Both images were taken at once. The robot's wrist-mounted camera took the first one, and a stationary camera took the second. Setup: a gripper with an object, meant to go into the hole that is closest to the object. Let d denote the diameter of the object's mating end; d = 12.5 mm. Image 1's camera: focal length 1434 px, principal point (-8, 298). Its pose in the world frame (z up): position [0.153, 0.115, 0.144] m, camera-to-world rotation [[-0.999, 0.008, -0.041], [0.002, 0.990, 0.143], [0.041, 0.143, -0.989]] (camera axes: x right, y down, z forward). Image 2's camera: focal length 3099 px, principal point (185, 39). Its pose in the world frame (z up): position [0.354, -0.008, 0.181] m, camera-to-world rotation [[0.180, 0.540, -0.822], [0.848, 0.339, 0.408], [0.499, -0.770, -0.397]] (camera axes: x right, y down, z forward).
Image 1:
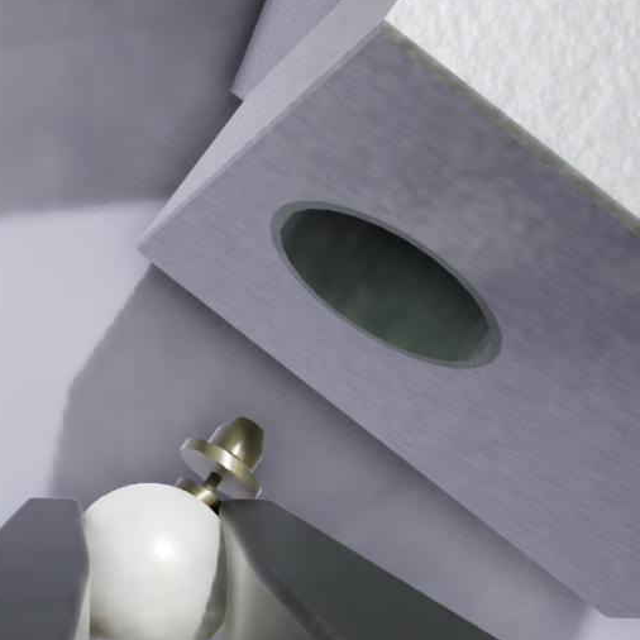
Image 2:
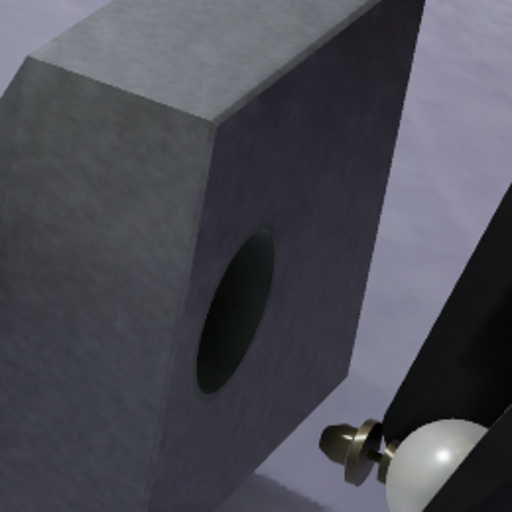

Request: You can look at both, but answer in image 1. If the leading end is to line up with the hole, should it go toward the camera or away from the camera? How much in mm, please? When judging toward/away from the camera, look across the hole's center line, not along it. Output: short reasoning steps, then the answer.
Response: Image 1: leading end at (252, 424), hole at (381, 287)
Image 2: leading end at (322, 436), hole at (236, 312)
Let g be the gap along the axis, d the offset away from image 1's camera, and s the offset to the right in image 1
s ≈ -2.0 mm
In image 1 it looks 14.1 mm out along the axis: 0.91 g + 0.41 d = 14.1
In image 2 it looks 8.3 mm across the axis (down is positive): 0.74 d - 0.68 s = 8.3
Solving: g = 11.3 mm, d = 9.4 mm
Final answer: Toward, 9.4 mm
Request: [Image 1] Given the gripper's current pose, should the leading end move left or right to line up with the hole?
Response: Right
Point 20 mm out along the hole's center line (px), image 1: (229, 507)
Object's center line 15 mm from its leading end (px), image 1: (142, 582)
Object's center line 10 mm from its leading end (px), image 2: (415, 472)
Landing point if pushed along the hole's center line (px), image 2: (220, 396)
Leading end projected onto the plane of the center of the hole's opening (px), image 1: (329, 313)
